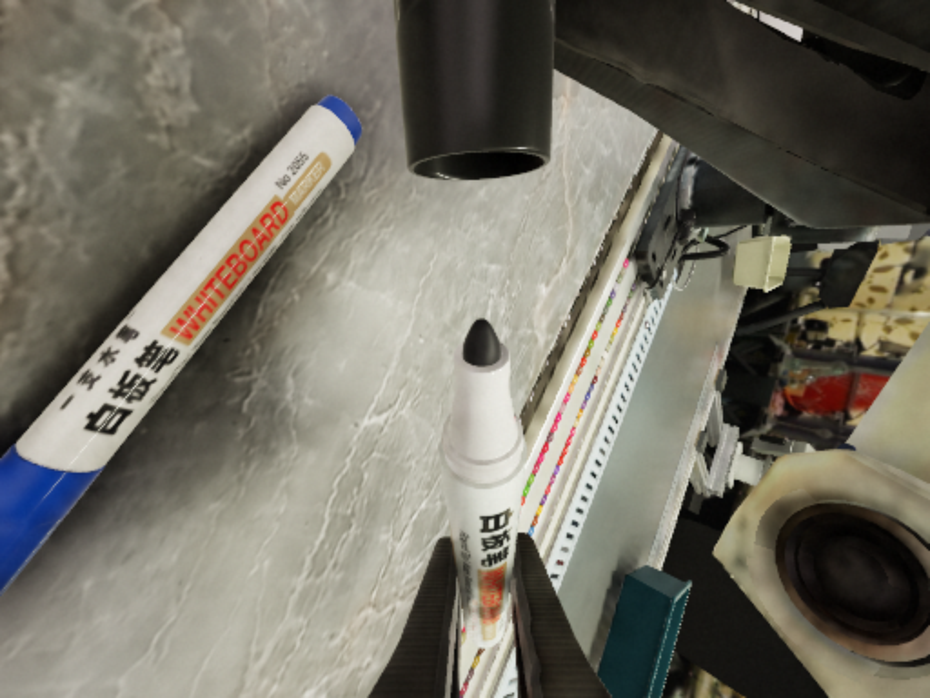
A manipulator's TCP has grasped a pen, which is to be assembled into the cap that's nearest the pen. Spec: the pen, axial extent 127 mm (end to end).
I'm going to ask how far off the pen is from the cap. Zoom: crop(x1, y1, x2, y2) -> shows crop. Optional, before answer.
crop(240, 130, 760, 650)
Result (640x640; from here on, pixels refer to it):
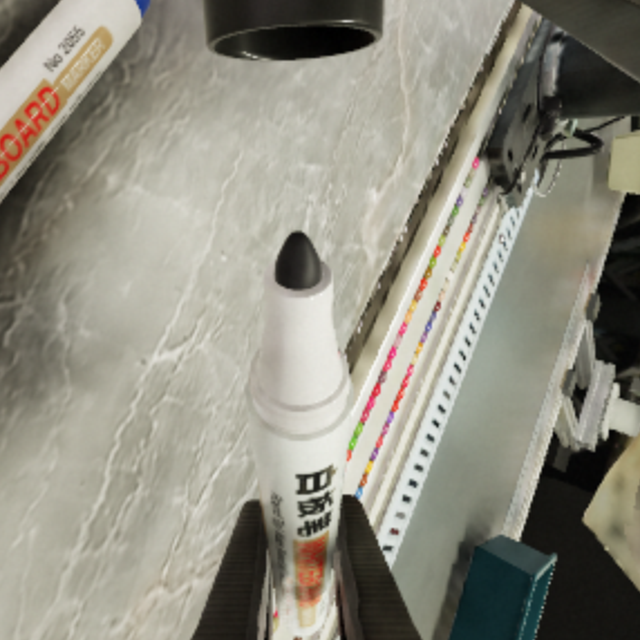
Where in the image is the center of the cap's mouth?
x=293, y=45
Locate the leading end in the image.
x=297, y=232
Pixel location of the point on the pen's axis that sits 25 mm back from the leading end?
x=299, y=395
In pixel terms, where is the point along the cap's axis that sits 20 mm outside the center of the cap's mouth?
x=300, y=278
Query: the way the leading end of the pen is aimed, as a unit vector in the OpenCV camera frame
[-0.04, -0.78, -0.62]
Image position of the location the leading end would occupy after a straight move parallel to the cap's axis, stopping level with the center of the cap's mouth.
x=291, y=43
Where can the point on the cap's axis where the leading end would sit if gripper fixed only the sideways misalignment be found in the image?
x=299, y=230
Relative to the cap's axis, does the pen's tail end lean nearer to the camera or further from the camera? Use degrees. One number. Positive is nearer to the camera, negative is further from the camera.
-20.7
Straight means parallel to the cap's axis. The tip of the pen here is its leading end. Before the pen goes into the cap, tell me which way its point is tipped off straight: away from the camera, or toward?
Toward
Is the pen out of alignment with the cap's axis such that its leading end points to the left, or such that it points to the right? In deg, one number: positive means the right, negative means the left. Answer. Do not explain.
1.0
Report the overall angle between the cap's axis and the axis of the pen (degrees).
20.7 deg
